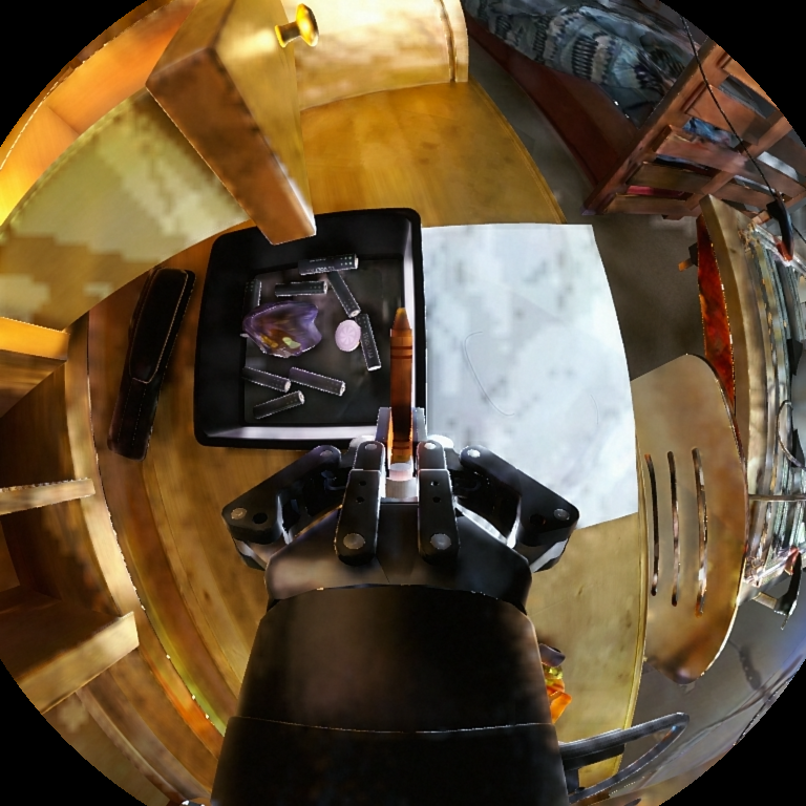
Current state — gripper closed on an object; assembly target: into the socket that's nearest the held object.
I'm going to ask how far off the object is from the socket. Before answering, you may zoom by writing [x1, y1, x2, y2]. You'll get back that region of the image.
[330, 400, 440, 510]
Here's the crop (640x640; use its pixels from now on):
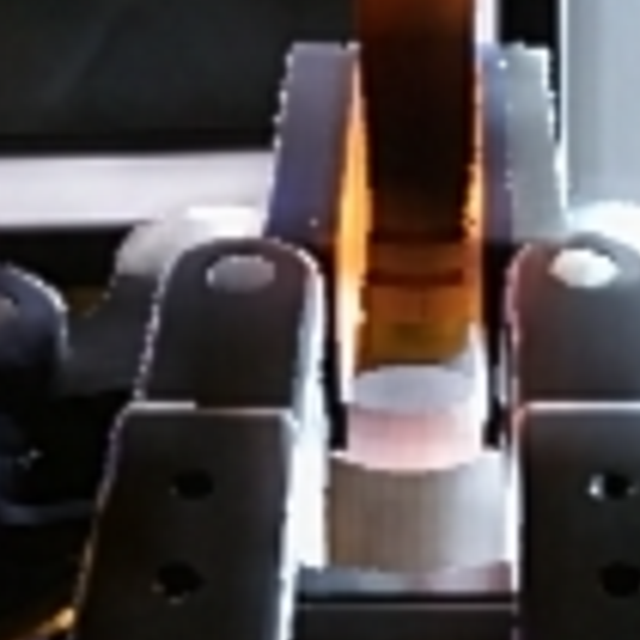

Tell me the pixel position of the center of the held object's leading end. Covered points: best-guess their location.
(416, 351)

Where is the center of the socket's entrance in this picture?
(411, 389)

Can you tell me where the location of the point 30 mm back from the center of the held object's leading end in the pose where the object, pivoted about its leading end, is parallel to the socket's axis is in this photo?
(410, 100)

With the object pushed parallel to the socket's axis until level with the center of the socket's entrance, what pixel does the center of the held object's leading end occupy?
(416, 370)

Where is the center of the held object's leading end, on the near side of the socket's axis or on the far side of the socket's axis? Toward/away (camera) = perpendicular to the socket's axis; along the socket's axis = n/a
Far side

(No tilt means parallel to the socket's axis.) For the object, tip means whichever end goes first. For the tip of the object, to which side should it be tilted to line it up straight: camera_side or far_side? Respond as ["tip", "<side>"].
["tip", "far_side"]

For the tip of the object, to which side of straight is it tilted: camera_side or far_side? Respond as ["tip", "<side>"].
["tip", "camera_side"]

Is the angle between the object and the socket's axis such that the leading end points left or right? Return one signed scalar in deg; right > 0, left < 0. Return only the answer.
-1
